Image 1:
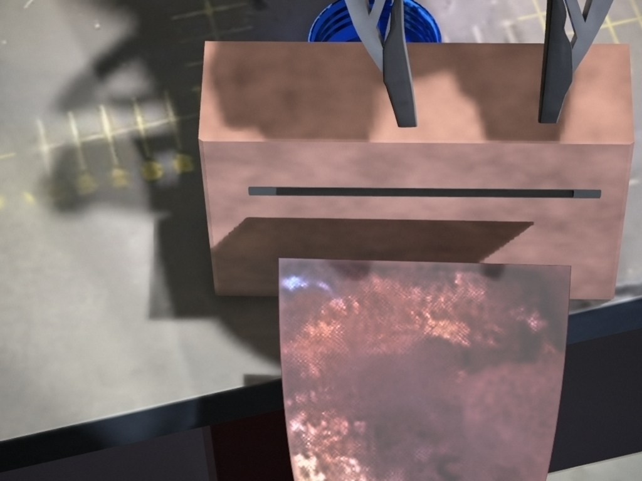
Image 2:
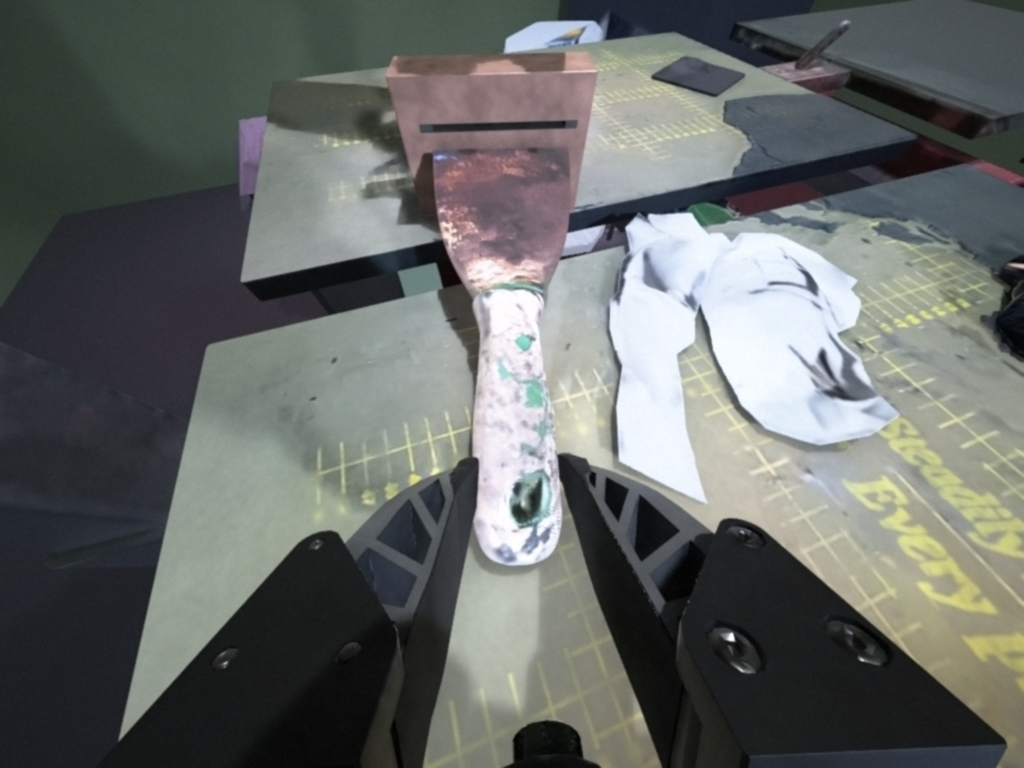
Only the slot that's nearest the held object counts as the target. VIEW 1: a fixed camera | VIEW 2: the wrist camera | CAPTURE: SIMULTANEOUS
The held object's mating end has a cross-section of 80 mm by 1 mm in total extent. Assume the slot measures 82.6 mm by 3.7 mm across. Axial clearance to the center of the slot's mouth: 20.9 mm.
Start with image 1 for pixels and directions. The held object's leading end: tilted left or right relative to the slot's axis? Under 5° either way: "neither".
neither

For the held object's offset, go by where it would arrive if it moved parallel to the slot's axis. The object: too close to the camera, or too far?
Too far

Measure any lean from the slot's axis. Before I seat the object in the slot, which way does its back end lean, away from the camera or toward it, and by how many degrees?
Away from the camera, by 11 degrees.

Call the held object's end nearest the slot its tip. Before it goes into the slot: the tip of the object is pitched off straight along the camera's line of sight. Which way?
Toward the lens

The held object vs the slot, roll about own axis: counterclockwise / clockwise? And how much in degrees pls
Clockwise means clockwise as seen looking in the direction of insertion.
0°

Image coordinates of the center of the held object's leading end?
(424, 261)

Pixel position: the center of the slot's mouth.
(424, 192)

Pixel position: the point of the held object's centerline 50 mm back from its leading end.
(420, 434)

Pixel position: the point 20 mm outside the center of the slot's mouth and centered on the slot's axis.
(423, 252)

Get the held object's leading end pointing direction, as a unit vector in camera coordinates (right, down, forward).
[0.04, -0.92, 0.40]

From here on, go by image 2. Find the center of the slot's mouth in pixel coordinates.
(499, 126)

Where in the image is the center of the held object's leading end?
(501, 148)

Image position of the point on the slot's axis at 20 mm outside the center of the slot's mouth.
(500, 141)

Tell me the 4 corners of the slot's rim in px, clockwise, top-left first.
(431, 124), (565, 120), (565, 128), (432, 132)

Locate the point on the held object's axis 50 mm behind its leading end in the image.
(504, 211)

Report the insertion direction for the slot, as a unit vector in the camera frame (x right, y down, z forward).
[-0.06, -0.86, 0.50]

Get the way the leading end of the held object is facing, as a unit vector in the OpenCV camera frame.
[-0.05, -0.94, 0.33]

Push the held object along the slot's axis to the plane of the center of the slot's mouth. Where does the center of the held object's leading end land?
(499, 132)

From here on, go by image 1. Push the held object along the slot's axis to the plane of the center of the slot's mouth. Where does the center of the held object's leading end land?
(424, 199)

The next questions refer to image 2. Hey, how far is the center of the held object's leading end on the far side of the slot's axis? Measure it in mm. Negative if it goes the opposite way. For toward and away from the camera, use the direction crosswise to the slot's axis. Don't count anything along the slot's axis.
3

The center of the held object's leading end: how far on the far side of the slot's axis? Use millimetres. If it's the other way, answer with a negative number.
3
